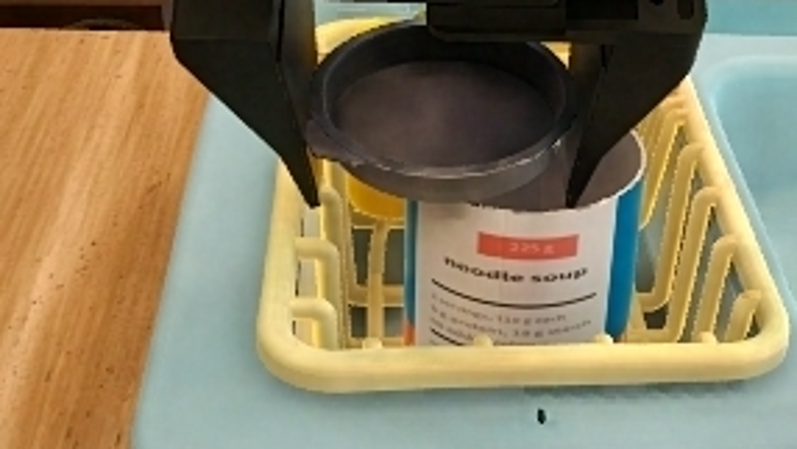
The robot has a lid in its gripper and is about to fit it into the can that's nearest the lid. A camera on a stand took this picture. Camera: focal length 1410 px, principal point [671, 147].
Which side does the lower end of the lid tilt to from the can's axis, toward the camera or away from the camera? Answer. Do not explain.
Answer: Away
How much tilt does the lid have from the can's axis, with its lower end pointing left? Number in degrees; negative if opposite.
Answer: -1
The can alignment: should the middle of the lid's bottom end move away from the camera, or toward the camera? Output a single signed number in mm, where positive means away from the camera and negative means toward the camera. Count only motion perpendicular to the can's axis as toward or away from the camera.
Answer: 1.8
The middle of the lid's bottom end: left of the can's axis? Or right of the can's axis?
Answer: Left
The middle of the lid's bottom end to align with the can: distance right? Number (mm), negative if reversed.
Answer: 21.4
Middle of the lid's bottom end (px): [445, 127]
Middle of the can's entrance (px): [527, 149]
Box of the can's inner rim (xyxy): [410, 93, 642, 212]
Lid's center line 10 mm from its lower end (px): [445, 95]
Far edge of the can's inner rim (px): [528, 93]
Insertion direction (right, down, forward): [-0.11, 0.86, 0.50]
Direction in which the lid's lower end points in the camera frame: [-0.11, 0.78, 0.61]
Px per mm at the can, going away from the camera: 2.0
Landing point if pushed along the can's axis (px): [444, 148]
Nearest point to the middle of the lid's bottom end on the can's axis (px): [529, 128]
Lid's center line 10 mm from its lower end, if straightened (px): [446, 92]
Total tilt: 8°
